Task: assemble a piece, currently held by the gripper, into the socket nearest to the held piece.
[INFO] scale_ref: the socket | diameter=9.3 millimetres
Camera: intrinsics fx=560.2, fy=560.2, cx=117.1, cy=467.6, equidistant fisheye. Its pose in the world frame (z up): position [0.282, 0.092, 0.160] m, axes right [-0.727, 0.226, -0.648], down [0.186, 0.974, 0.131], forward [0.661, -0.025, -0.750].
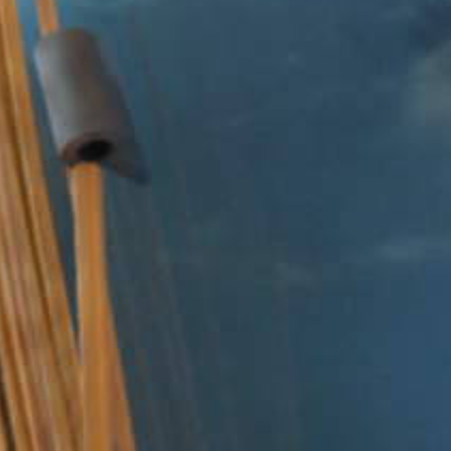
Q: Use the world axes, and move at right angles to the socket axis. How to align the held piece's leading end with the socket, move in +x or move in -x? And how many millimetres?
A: 3.6 mm -x

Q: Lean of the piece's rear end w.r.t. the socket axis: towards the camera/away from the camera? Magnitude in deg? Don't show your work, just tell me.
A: 5.1° away

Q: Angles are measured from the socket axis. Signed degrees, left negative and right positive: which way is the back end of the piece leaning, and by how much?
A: -10.8°

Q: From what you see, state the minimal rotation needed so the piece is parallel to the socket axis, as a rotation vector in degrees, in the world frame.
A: [-2, 0, 12]

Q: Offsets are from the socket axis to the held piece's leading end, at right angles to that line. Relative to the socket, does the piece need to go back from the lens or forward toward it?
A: Forward toward the lens, 2.0 mm.

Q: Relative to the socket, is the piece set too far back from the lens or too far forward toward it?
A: Too far back from the lens, 2.0 mm.

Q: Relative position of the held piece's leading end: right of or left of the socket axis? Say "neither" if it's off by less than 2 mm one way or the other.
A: Left

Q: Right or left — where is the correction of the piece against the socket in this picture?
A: Right

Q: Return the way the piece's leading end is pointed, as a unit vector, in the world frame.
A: [-0.20, -0.98, -0.04]
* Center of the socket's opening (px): [94, 150]
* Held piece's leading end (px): [87, 168]
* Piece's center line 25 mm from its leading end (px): [90, 257]
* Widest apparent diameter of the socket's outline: 37 px
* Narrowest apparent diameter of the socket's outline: 19 px
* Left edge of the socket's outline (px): [76, 155]
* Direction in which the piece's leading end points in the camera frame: [-0.05, -1.00, -0.08]
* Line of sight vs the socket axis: 56.5°
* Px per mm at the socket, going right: 3.9
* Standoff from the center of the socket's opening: 3.4 mm
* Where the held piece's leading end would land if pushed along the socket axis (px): [84, 157]
